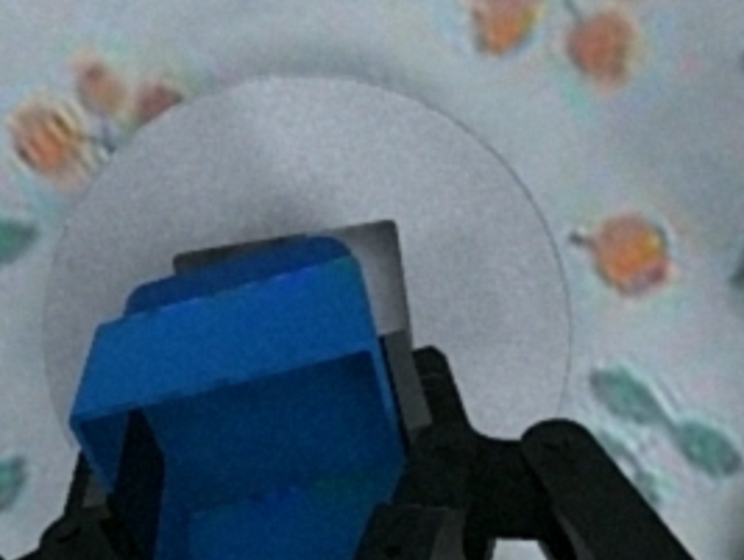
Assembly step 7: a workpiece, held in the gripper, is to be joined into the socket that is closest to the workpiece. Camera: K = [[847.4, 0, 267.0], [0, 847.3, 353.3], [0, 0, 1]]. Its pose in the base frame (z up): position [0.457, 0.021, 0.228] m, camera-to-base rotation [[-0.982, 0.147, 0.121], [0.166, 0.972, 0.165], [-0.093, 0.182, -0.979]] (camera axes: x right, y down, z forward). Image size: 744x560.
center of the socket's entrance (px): (299, 348)
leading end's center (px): (262, 357)
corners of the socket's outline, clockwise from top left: (171, 254), (395, 217), (427, 440), (211, 469)
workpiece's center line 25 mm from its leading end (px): (263, 415)
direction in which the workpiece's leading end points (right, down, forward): [-0.02, -0.53, 0.85]
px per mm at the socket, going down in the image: 3.6
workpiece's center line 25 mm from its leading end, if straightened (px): (251, 377)
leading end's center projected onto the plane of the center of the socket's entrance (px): (267, 347)
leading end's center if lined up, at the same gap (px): (296, 358)

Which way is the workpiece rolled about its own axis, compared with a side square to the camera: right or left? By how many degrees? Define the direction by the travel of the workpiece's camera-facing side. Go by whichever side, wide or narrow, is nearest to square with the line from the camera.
15.9° left

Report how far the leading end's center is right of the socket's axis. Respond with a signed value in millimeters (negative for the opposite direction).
-9

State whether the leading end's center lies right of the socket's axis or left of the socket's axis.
left

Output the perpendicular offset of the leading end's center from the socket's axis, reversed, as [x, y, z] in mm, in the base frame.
[-8.6, 1.5, 0.0]

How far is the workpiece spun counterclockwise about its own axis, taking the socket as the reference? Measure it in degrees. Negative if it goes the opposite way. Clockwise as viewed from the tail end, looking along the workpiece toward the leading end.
6.2

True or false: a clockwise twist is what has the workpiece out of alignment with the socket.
False

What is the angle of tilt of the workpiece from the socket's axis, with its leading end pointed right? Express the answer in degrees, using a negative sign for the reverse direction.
-5.8

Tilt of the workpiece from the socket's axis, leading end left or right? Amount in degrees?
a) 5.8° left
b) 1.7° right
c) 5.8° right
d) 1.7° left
a

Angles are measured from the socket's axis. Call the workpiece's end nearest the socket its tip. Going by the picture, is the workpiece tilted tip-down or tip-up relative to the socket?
tip-up

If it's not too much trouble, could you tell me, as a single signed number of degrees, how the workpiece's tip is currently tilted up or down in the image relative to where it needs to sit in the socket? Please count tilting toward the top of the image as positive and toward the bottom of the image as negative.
+21.8°

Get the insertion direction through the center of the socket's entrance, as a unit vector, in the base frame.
[0.00, 0.00, -1.00]
